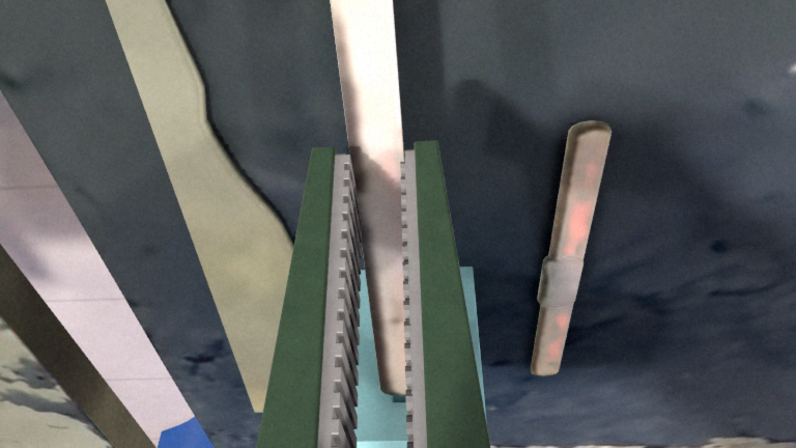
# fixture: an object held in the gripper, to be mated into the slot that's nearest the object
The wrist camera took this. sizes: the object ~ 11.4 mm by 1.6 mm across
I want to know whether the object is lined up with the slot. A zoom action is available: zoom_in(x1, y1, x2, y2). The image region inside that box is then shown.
zoom_in(360, 290, 490, 420)
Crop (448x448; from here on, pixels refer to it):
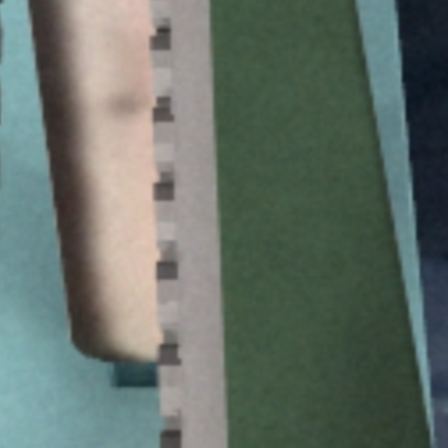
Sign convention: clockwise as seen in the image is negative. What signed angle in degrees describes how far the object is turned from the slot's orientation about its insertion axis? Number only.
3
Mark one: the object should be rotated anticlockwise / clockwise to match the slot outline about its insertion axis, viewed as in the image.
clockwise
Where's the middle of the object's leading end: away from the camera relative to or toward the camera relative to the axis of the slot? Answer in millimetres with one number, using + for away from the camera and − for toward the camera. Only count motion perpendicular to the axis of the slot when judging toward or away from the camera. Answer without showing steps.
0.6
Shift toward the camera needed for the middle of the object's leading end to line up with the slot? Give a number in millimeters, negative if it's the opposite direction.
0.6
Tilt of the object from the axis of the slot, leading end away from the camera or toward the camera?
toward
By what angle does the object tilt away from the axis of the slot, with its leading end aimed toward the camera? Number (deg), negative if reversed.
11
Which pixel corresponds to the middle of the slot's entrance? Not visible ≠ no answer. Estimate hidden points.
[183, 371]
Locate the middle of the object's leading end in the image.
[143, 358]
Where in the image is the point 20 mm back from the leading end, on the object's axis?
[125, 184]
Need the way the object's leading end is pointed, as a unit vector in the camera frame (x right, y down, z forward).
[0.07, 0.81, 0.58]
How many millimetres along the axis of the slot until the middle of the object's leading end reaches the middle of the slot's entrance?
1.8 mm
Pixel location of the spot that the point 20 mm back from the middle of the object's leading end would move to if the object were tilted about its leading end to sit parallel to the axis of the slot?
[127, 224]
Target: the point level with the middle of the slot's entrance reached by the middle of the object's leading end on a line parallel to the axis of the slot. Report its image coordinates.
[144, 369]
